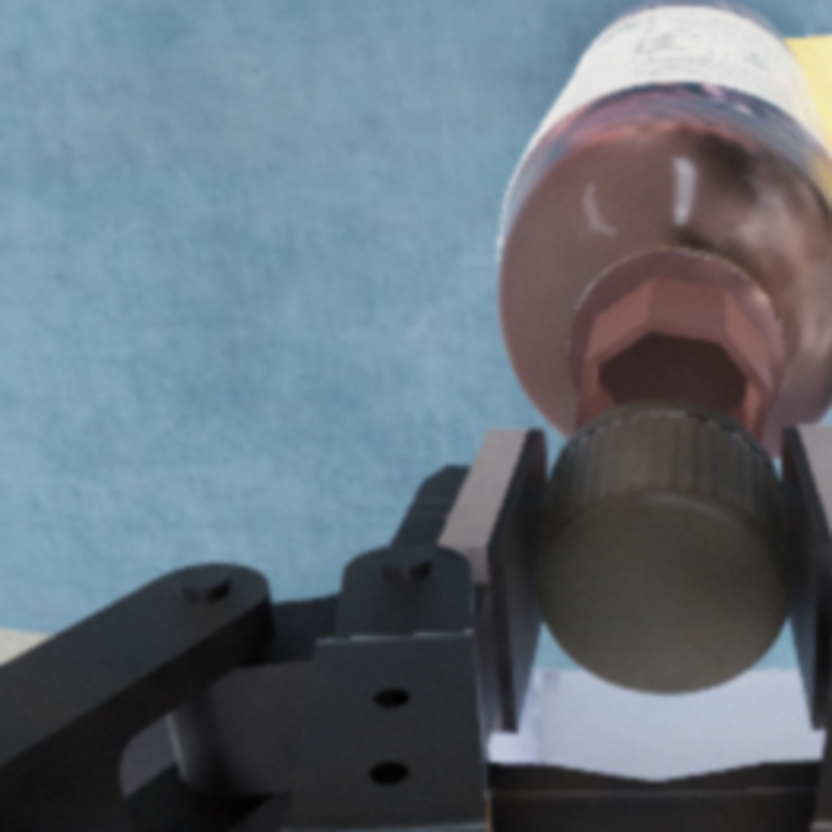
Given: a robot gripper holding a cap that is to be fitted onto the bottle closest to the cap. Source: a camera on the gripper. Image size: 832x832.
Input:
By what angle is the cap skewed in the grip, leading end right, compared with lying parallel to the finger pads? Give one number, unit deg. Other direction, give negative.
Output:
0

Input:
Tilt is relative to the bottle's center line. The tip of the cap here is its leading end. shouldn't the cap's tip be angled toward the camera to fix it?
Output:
no

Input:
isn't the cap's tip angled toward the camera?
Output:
yes

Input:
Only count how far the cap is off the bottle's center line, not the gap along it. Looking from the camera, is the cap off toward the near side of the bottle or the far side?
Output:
Far side

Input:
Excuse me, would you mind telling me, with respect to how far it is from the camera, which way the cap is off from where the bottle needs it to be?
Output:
Too far from the camera

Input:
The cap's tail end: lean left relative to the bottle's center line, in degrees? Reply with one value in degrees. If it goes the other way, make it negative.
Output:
-1

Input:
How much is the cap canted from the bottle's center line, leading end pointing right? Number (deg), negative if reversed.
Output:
-1
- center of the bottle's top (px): (672, 412)
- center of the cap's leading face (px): (665, 506)
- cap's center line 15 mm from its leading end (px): (664, 577)
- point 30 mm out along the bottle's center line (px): (666, 534)
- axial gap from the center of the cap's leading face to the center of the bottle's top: 4.8 mm
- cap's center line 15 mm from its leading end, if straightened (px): (662, 569)
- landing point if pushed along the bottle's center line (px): (666, 488)
